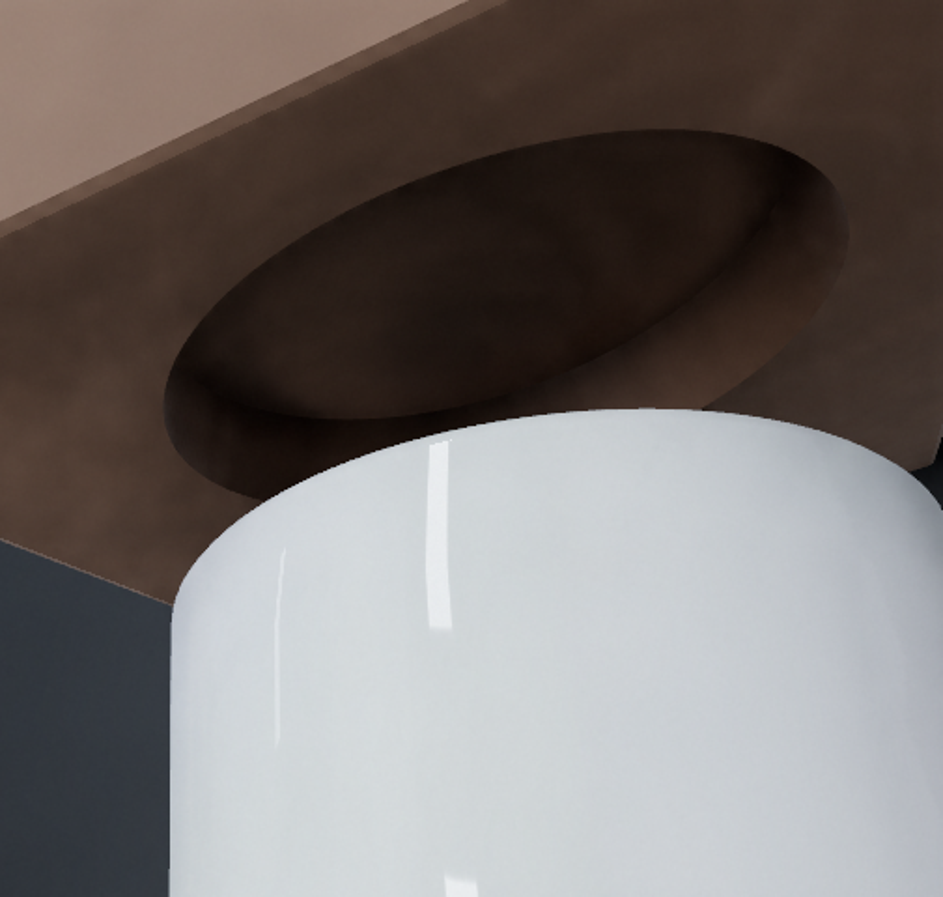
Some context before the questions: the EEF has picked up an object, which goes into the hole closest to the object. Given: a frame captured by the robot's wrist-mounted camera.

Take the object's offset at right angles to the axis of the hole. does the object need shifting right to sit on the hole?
yes
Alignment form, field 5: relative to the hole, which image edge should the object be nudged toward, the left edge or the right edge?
Right edge
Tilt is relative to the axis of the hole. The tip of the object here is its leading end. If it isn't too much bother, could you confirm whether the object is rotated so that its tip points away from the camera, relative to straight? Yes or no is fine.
Yes
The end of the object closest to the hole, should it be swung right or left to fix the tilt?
It should be swung left.
